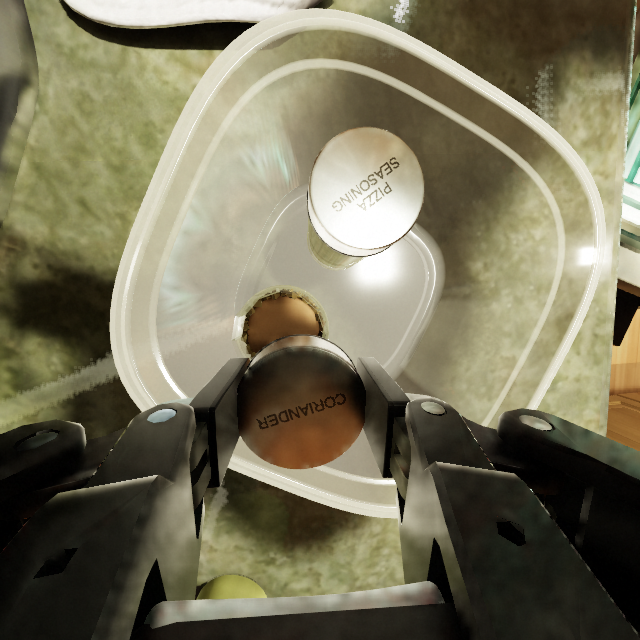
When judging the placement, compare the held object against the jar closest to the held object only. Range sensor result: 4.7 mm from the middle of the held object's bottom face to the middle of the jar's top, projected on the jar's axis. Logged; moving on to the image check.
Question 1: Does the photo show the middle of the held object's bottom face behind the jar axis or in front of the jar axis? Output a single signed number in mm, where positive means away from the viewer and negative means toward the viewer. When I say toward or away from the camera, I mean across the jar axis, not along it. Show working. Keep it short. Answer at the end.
Leading end at [301, 391], jar at [280, 336]
Gap along the axis ≈ 4.7 mm
Pushed straight on, it lands at [301, 386]
Its miss has a component of 45.7 px away from the viewer
Scale that way ≈ 2.49 px/mm
Offset = 45.7 / 2.49 = 18.4 mm
Final answer: 18.4

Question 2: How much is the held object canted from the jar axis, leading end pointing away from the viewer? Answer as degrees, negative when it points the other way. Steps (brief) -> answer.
Leading end at [301, 391]
10 mm back along its center line: [301, 403]
If it were straight, that would be at [301, 402]
The difference has a component of 1.4 px away from the viewer
At about 2.84 px/mm, that's 1.4 / 2.84 = 0.5 mm
Its rear end leans asin(0.5 / 10) = 3° that way, so its leading end points toward the viewer
Final answer: -3

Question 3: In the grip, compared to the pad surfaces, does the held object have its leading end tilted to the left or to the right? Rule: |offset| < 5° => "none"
none

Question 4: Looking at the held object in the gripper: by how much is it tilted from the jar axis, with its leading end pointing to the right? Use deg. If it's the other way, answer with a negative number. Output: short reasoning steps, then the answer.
Leading end at [301, 391]
10 mm back along its center line: [301, 403]
If it were straight, that would be at [301, 402]
The difference has a component of 0.4 px to the right
At about 2.93 px/mm, that's 0.4 / 2.93 = 0.1 mm
Its rear end leans asin(0.1 / 10) = 1° that way, so its leading end points to the left
Final answer: -1

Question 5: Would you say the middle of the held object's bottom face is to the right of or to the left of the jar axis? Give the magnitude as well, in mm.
11.8 mm right

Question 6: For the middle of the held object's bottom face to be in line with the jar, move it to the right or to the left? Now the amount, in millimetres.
11.8 mm left
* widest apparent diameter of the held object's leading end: 118 px
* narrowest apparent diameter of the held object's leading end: 110 px
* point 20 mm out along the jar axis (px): [274, 347]
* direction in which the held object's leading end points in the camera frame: [-0.07, -0.15, 0.99]
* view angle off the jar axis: 11°
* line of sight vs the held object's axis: 25°
